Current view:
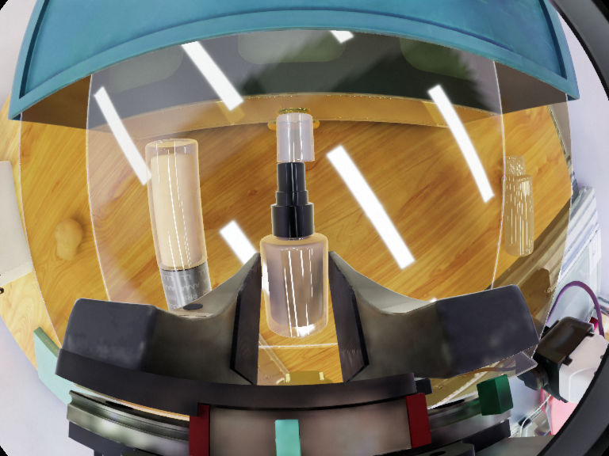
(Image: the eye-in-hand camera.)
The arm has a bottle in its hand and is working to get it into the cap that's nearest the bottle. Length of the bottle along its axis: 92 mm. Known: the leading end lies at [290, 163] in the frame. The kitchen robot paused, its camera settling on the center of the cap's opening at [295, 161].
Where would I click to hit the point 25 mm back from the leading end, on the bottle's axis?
[292, 210]

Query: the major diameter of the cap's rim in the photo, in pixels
34 px

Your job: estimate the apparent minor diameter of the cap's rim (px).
2 px

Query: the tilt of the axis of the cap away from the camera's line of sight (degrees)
87 degrees

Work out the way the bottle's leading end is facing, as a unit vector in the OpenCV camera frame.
[-0.03, -0.98, -0.18]

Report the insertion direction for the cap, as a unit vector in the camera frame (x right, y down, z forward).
[-0.03, -0.98, -0.20]

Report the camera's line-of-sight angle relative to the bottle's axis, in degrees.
86 degrees

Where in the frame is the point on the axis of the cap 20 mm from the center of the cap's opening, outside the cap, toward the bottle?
[297, 198]

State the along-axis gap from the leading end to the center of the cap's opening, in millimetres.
0.9 mm

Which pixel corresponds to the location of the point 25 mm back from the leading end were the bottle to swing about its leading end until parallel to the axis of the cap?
[292, 210]

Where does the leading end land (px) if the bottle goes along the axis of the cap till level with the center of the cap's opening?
[290, 161]

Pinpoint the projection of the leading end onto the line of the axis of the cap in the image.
[295, 162]

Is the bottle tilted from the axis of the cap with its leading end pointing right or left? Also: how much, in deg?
0 degrees
